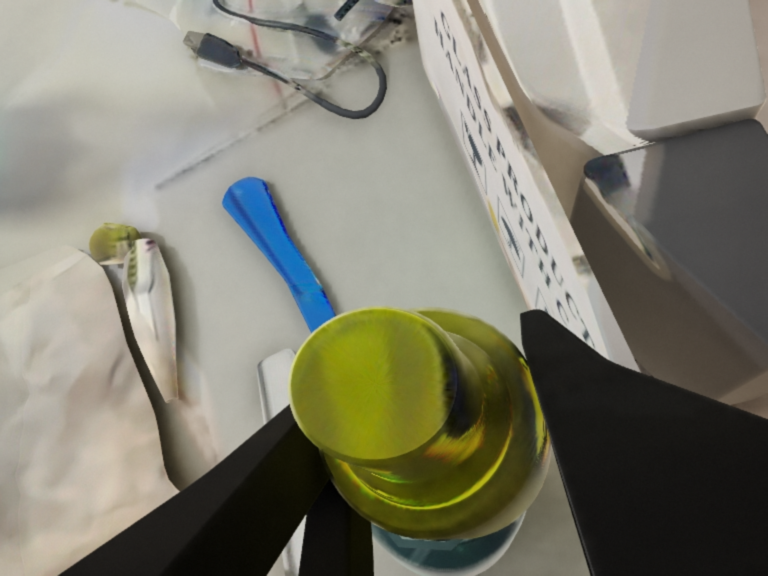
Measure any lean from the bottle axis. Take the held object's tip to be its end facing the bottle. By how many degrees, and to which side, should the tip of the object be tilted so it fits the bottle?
8° to the left
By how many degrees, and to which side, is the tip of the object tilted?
8° to the right
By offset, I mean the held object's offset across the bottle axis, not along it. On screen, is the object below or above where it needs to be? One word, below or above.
above
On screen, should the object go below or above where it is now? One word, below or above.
below
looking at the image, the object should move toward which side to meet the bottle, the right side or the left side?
the left side
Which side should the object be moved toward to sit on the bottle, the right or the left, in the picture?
left
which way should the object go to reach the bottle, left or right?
left
